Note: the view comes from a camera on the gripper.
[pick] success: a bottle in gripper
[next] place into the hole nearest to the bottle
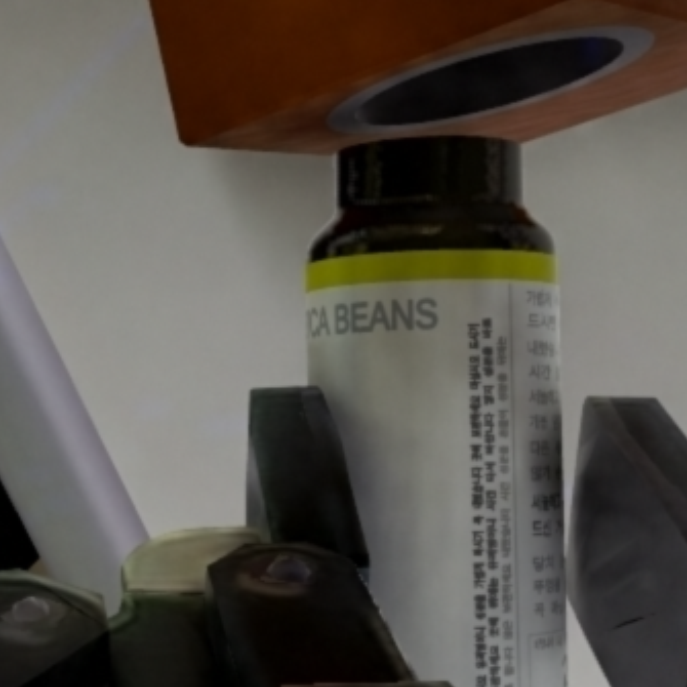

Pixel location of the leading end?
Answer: (427, 152)
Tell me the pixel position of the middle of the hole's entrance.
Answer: (487, 83)
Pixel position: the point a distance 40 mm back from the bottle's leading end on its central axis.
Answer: (436, 562)
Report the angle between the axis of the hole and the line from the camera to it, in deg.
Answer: 78 degrees
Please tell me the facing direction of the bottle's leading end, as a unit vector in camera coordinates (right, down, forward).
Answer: [-0.02, -1.00, 0.03]
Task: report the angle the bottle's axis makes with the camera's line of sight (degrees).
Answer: 81 degrees
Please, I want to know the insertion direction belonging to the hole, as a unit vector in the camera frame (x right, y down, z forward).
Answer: [-0.21, -0.98, 0.08]
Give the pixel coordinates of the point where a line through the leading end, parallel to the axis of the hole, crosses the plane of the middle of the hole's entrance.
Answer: (415, 100)
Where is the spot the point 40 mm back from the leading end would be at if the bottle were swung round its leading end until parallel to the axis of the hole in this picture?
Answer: (519, 554)
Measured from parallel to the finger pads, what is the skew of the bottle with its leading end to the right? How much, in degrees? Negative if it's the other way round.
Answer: -1
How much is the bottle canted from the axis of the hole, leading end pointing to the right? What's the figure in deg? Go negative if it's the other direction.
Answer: 11
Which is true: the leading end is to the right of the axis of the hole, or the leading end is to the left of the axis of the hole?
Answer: Left
